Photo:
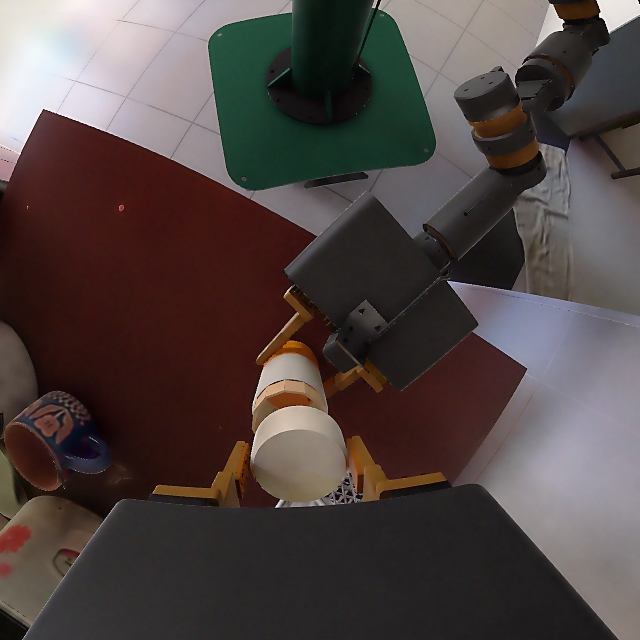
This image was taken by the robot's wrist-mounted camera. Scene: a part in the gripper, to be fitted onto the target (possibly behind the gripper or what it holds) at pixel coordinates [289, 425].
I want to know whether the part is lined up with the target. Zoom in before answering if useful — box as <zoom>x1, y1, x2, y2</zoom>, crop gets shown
<zoom>240, 350, 390, 500</zoom>
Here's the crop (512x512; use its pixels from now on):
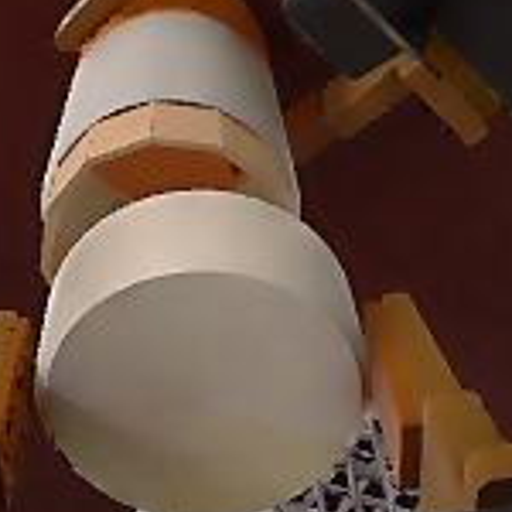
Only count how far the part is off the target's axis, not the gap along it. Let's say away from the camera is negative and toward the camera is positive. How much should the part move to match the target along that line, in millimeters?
+3.2 mm
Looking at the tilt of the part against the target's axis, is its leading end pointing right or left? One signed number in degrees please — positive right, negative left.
-0.1
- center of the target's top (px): (169, 256)
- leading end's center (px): (200, 326)
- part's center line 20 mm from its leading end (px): (203, 393)
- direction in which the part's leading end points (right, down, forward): [-0.07, -0.18, 0.98]
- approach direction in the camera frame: [-0.07, -0.17, 0.98]
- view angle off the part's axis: 32.0°
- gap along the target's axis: 19.4 mm
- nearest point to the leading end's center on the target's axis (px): (168, 309)
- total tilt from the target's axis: 0.5°
